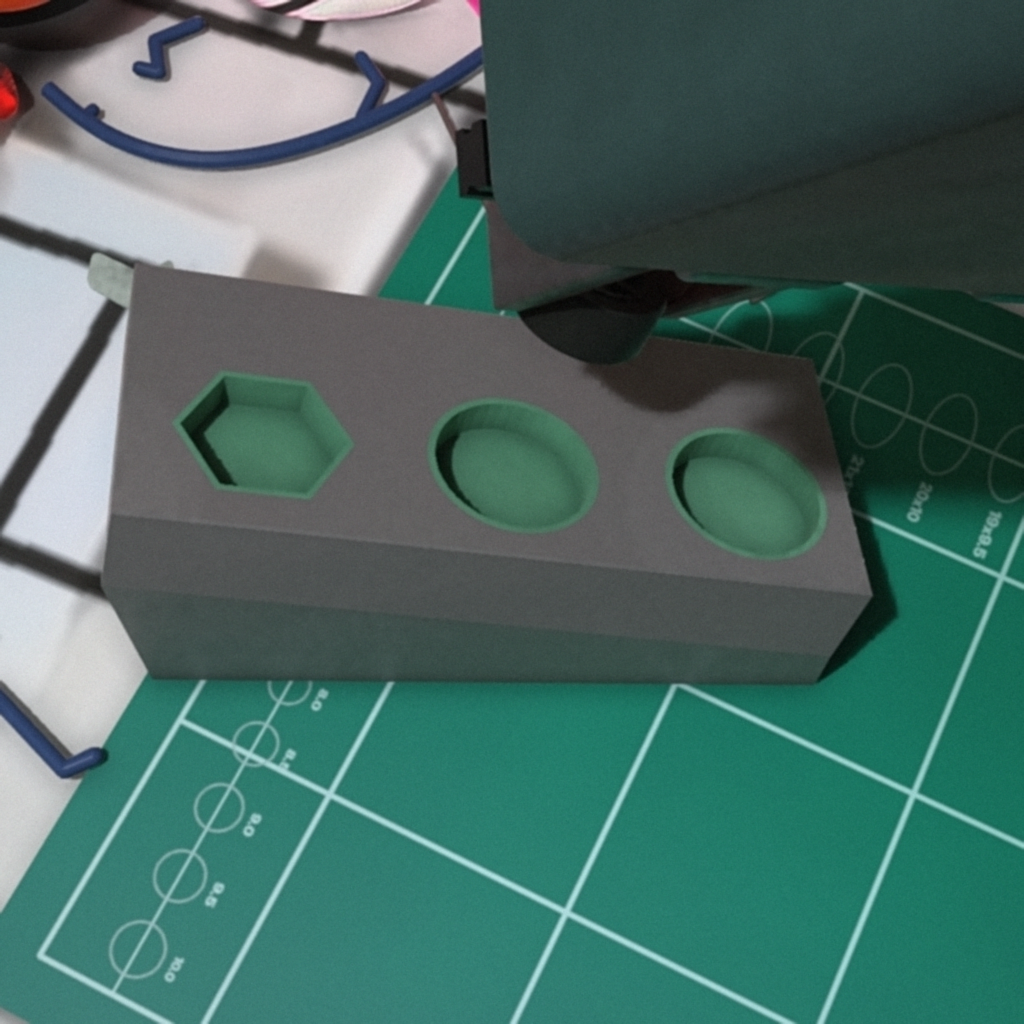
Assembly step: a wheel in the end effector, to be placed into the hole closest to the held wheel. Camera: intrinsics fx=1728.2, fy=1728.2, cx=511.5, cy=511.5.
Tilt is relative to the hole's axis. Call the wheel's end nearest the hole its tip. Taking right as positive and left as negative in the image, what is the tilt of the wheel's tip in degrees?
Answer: -6.2°
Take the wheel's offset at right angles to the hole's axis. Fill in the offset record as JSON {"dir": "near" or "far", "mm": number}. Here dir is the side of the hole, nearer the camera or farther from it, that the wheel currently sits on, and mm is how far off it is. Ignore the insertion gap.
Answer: {"dir": "far", "mm": 6.6}
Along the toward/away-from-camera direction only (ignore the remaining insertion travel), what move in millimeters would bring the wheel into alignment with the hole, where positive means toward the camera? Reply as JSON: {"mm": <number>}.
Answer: {"mm": 6.6}
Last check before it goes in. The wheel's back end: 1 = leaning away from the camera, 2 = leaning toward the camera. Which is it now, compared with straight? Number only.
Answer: 1
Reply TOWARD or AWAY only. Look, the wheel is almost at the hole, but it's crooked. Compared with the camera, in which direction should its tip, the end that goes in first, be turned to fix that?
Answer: AWAY
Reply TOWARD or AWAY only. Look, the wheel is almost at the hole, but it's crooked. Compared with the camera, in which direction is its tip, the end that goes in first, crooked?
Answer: TOWARD
